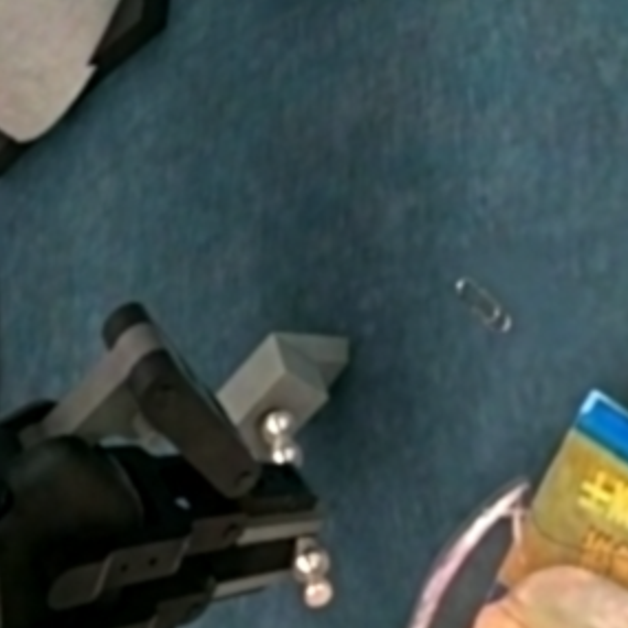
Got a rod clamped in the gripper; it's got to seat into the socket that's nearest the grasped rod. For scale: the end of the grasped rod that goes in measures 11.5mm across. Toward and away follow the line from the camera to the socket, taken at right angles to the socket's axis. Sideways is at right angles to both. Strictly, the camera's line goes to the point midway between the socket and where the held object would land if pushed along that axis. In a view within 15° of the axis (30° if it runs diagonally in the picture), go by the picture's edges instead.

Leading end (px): (278, 424)
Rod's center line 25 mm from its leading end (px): (288, 472)
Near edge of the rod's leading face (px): (274, 411)
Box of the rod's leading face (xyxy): [262, 410, 294, 438]
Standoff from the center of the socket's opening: 6 mm
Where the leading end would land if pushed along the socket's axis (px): (274, 411)

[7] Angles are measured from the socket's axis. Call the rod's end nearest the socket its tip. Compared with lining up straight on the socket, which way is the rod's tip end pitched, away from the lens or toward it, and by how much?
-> Away from the lens, 6°

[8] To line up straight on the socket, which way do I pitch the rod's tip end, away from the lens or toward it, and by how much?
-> Toward the lens, 6°

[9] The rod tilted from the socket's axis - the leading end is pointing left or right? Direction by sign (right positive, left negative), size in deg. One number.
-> 5

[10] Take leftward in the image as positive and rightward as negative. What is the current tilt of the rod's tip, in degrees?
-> -5°

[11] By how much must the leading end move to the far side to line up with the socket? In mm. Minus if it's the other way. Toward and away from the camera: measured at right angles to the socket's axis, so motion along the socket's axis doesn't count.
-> 4

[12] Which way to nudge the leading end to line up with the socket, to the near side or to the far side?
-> Far side
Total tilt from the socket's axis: 8°
